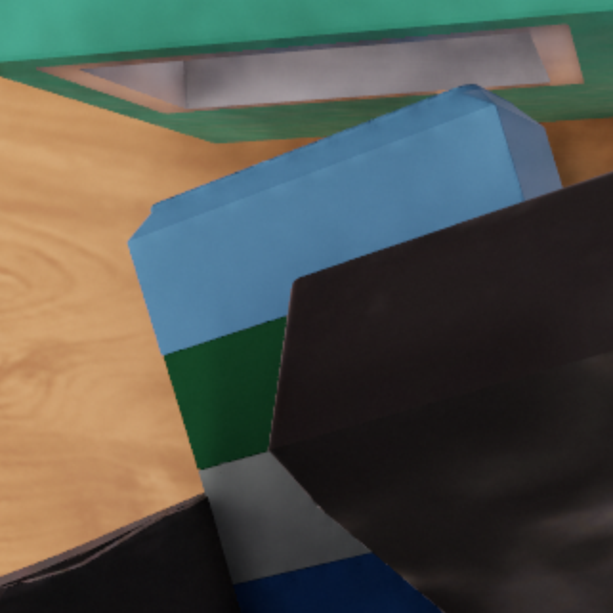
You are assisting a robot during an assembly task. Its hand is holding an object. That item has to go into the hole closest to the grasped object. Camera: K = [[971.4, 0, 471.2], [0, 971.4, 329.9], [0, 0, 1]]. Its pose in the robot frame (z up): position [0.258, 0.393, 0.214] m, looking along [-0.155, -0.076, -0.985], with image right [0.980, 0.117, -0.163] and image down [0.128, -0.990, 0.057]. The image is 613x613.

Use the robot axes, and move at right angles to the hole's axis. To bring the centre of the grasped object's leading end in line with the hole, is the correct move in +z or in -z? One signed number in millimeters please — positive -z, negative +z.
-3.4
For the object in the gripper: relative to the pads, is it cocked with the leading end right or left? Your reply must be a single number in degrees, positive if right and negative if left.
0
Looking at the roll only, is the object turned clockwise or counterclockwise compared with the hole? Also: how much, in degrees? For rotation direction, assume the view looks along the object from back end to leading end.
8° counterclockwise
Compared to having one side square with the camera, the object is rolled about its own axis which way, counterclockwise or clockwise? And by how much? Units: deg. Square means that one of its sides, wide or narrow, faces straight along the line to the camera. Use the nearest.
22° counterclockwise
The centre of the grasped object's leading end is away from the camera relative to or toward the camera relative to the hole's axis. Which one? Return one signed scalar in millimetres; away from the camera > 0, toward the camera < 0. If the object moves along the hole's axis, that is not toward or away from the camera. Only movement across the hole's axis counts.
+3.7
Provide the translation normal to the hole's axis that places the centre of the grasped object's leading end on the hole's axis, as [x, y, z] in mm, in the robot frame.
[1.4, 0.2, 3.4]
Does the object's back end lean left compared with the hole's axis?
no
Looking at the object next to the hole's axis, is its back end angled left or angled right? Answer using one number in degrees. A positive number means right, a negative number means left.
+14
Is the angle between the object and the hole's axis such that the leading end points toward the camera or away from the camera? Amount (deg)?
4° away
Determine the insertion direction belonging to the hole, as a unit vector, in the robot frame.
[-0.16, 0.99, 0.00]
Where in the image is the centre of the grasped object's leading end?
(333, 154)
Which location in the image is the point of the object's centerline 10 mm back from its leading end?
(351, 212)
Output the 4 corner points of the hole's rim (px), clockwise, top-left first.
(77, 69), (529, 32), (551, 82), (185, 109)
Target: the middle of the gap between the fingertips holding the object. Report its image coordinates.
(424, 423)
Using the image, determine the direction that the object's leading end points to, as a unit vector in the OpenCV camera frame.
[-0.29, -0.96, -0.01]
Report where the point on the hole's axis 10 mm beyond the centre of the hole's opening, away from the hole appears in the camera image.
(335, 138)
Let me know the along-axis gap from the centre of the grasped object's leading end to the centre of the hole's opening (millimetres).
12.0
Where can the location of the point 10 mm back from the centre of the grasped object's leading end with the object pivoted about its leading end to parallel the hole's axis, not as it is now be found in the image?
(336, 215)
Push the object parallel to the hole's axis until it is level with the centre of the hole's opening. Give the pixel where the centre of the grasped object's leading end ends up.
(330, 81)
